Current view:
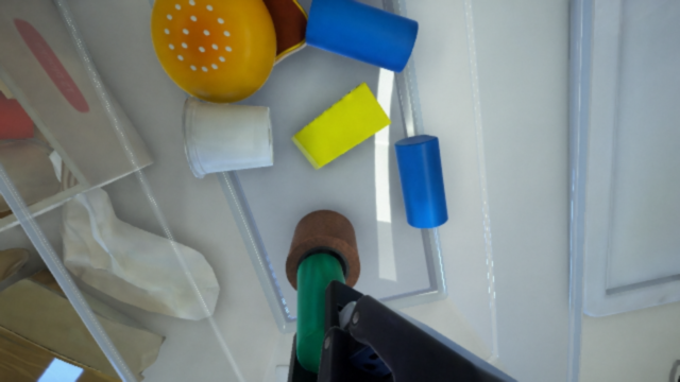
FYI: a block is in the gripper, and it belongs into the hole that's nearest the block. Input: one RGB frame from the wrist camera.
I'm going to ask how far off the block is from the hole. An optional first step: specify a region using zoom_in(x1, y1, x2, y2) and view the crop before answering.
zoom_in(270, 220, 380, 330)
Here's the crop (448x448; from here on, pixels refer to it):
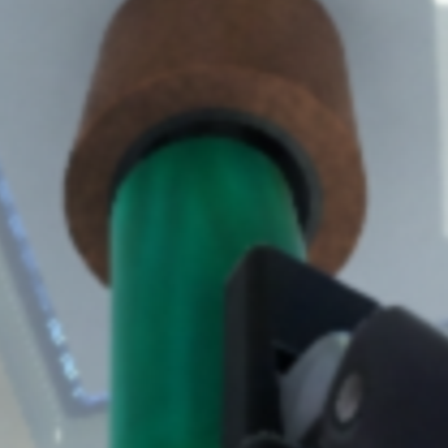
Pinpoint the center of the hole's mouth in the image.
(215, 204)
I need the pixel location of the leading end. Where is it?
(202, 213)
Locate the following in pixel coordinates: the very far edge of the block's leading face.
(197, 289)
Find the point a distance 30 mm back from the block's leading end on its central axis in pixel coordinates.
(215, 345)
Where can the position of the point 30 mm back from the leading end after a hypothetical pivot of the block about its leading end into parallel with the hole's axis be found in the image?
(193, 343)
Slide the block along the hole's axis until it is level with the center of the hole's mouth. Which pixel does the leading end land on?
(203, 202)
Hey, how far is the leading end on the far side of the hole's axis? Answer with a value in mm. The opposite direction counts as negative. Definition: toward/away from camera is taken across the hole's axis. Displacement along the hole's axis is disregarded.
0
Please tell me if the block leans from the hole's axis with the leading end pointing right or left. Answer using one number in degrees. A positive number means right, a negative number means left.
-6
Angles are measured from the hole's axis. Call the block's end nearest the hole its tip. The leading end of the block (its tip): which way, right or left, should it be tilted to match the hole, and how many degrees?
Right, 6°
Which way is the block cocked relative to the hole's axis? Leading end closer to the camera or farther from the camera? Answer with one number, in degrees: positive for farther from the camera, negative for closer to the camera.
-1
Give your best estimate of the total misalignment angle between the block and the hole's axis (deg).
6°
